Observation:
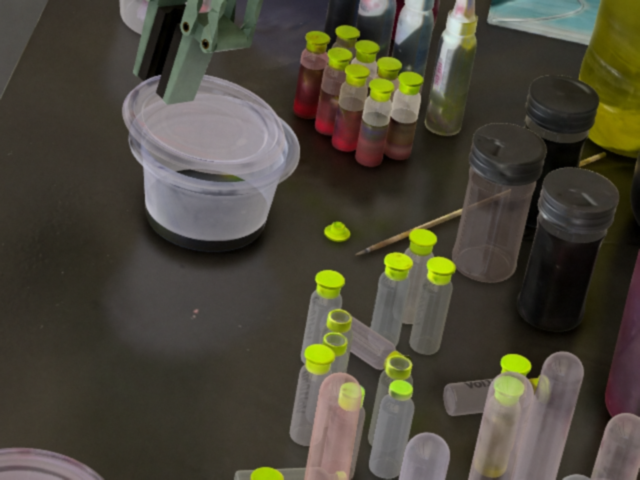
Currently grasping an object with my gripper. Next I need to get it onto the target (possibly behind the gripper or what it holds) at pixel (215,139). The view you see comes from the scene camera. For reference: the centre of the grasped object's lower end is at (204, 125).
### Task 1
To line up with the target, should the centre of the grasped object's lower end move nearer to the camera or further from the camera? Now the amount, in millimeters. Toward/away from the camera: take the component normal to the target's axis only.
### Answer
1 mm nearer
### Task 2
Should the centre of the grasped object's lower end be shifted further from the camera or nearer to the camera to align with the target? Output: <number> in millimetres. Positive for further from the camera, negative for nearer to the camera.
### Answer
-1
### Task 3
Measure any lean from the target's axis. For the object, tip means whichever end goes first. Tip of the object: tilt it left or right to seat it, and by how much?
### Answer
Right by 6.2°
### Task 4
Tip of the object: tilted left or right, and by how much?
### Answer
Left by 6.2°
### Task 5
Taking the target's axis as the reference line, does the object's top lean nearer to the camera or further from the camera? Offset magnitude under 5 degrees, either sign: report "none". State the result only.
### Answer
none
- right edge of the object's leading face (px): (285, 144)
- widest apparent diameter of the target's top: 172 px
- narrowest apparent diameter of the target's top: 94 px
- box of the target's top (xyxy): [130, 93, 300, 189]
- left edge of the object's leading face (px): (122, 107)
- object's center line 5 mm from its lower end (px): (205, 119)
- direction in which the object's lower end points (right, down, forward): [-0.24, 0.78, 0.58]
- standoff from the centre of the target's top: 8 mm
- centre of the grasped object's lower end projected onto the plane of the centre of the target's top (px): (202, 137)
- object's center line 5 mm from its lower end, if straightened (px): (204, 119)
